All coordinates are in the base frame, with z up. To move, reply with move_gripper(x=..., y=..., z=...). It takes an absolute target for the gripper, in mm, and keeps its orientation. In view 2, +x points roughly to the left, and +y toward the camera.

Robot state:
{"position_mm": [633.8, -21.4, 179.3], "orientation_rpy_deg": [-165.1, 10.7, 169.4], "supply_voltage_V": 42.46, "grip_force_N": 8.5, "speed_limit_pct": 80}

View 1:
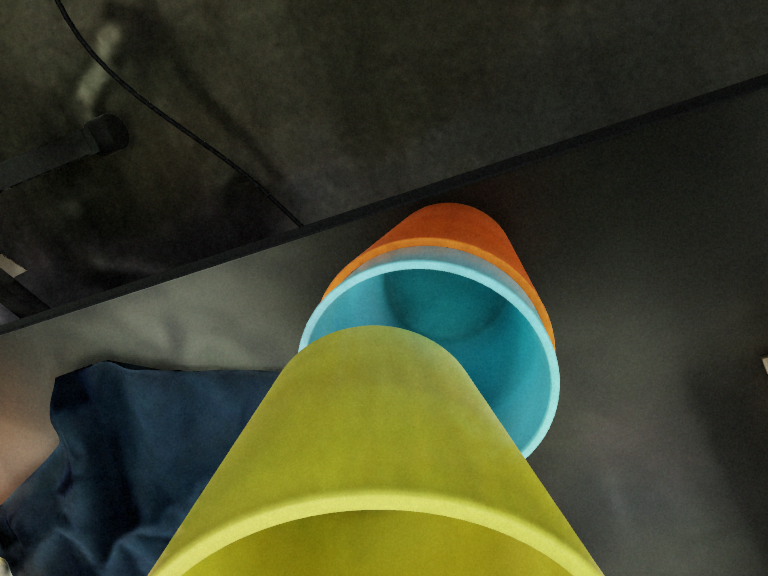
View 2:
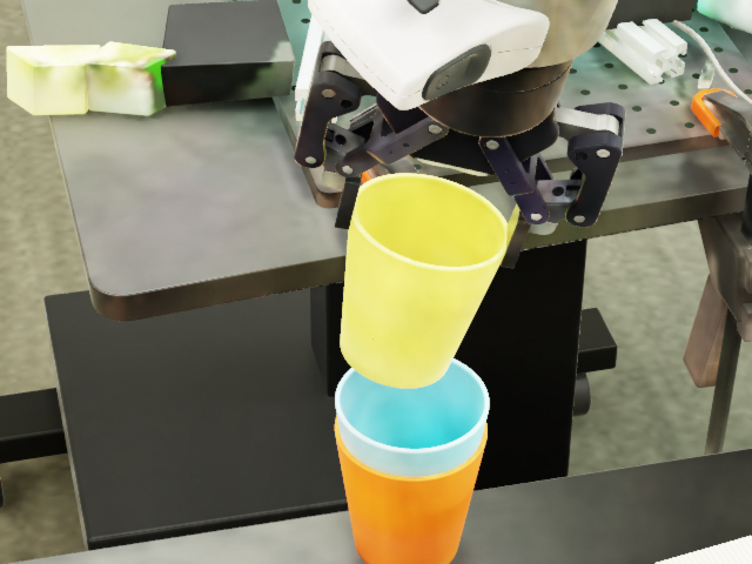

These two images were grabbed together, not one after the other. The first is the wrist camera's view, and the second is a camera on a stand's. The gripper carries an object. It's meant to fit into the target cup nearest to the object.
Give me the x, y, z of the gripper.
[633.8, -21.4, 179.3]
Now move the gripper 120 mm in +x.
move_gripper(x=753.8, y=-21.4, z=179.3)
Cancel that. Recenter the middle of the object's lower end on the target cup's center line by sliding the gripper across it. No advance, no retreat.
move_gripper(x=624.4, y=-15.8, z=179.3)
